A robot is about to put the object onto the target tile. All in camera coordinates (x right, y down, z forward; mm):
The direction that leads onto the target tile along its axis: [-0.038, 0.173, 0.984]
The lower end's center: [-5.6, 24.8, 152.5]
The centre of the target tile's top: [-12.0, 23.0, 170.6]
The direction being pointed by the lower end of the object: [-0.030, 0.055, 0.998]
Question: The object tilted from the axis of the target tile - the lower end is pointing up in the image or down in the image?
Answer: Up

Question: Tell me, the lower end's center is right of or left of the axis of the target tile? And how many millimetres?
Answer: Right, 5.7 mm

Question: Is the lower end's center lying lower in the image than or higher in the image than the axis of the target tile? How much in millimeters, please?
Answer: Lower, 5.0 mm
